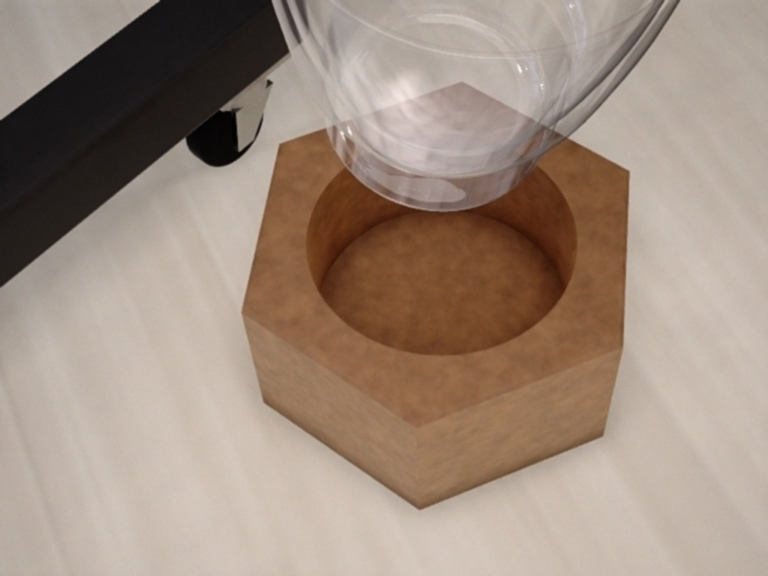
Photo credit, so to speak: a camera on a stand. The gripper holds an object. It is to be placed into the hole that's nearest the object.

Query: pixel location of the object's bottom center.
x=437, y=109
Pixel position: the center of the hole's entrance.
x=441, y=238
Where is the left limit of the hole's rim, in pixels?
x=306, y=239
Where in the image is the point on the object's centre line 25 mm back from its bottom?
x=446, y=61
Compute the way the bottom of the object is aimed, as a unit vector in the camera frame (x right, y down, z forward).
[-0.05, 0.36, 0.93]
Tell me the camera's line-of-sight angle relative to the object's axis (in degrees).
29°
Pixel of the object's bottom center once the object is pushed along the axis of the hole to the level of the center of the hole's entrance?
x=438, y=202
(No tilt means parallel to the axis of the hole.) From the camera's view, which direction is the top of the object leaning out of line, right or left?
Right
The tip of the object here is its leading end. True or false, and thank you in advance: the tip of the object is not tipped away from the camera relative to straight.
False
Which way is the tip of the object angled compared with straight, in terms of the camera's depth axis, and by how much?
Away from the camera, 12°
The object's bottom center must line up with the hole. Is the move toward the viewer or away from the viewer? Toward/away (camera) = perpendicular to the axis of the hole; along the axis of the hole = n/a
Toward
